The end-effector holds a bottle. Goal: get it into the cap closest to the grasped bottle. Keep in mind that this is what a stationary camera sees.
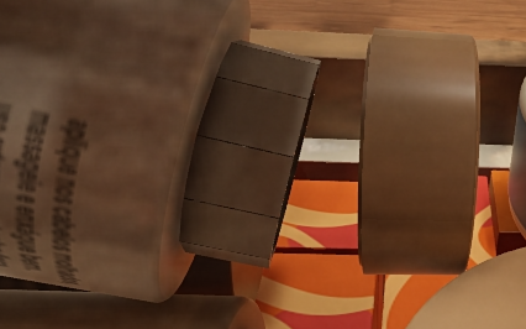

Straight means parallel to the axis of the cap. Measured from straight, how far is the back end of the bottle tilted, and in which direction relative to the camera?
6.8°, toward the camera
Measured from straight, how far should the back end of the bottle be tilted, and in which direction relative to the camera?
6.8°, away from the camera
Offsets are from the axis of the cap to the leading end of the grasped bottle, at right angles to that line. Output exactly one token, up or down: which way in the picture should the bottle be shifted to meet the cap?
up
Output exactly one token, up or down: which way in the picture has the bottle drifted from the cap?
down
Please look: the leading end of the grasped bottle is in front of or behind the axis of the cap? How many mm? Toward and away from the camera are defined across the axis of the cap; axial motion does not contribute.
Unclear from this view: probably between 11.0 mm in front and 7.0 mm behind. A closer look or another angle would help.
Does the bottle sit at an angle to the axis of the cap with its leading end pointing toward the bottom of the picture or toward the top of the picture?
Down
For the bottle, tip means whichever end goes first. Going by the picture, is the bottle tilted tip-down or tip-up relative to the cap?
tip-down
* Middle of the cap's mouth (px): [366, 150]
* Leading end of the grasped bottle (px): [296, 162]
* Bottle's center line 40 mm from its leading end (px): [70, 112]
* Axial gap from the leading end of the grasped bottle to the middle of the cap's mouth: 13.0 mm
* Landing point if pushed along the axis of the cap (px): [366, 165]
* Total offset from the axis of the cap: 3.0 mm
